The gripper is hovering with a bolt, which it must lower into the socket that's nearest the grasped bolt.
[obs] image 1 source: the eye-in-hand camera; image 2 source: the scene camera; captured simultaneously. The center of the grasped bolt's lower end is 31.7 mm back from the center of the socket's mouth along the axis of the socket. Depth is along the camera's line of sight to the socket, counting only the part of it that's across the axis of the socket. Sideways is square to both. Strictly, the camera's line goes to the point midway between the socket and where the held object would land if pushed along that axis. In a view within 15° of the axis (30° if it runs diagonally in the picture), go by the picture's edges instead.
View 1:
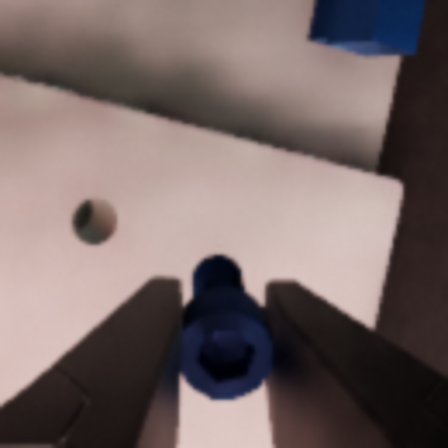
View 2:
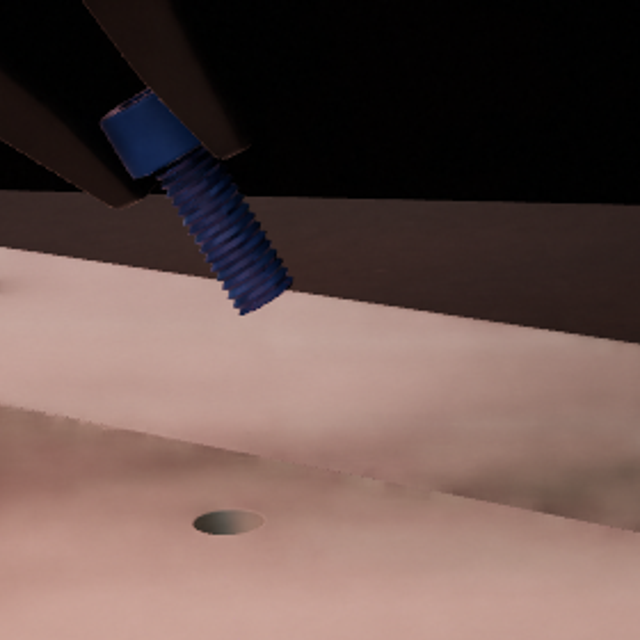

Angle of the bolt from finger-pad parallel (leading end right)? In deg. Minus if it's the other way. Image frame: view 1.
1
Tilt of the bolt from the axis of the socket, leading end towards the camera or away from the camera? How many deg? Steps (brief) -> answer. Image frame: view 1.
Leading end at (217, 277)
20 mm back along its center line: (222, 328)
If it were straight, that would be at (287, 307)
The difference has a component of 42.9 px towards the camera
At about 5.94 px/mm, that's 42.9 / 5.94 = 7.2 mm
Its rear end leans asin(7.2 / 20) = 21° that way, so its leading end points away from the camera
Answer: 21° away
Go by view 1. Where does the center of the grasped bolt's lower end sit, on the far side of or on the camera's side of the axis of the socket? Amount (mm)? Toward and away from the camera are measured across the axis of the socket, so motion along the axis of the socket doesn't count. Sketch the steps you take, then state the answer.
View 1: leading end at (217, 277), socket at (95, 221)
View 2: leading end at (266, 297), socket at (228, 521)
Let g be the gap along the axis, d the offset away from view 1's camera, and s the offset downward in view 1
s ≈ 0.6 mm
In view 1 it looks 21.7 mm out along the axis: 0.39 g + 0.92 d = 21.7
In view 2 it looks 26.7 mm out along the axis: 0.93 g - 0.27 d - 0.23 s = 26.7
Solving: g = 31.8 mm, d = 10.1 mm
Answer: 10.1 mm to the far side
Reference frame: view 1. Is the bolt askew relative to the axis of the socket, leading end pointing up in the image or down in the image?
up
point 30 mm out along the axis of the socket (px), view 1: (162, 249)
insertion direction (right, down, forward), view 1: [-0.44, -0.05, 0.89]
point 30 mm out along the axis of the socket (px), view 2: (215, 296)
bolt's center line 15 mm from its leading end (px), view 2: (202, 191)
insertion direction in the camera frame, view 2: [0.03, 0.95, 0.32]
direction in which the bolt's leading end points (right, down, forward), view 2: [0.50, 0.83, 0.24]
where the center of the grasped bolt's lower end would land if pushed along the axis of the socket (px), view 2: (279, 542)
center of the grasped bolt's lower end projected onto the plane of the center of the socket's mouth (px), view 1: (138, 243)
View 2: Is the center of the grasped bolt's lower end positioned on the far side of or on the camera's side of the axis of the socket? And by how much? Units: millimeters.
8.3 mm to the camera's side
